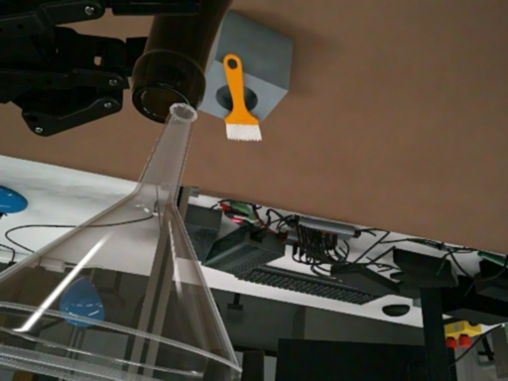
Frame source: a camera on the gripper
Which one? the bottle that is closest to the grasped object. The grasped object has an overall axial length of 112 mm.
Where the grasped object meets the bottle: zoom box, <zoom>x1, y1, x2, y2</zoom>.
<zoom>90, 60, 230, 200</zoom>
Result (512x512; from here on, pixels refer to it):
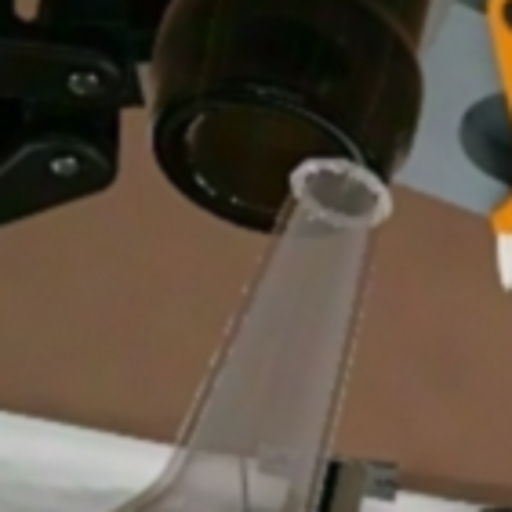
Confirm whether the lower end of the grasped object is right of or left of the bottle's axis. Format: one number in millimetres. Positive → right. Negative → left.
9.2
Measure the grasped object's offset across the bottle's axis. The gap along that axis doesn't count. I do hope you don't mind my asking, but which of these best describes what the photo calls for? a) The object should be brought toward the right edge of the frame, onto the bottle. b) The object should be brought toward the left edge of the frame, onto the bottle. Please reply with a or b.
b
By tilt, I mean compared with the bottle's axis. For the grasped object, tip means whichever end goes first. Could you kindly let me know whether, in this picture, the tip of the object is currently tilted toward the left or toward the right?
The tip is tilted toward the right.
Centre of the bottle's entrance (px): (267, 167)
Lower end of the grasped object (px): (342, 188)
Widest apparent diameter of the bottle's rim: 172 px
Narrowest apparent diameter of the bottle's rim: 99 px
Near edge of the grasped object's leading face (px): (351, 158)
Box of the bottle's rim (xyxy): [183, 111, 350, 219]
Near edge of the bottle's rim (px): (278, 116)
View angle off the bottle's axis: 53.3 degrees
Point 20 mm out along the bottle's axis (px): (230, 302)
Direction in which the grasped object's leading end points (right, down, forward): [0.19, -0.86, 0.48]
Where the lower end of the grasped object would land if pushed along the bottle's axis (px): (345, 178)
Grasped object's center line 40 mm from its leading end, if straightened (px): (273, 476)
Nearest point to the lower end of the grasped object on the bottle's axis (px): (264, 177)
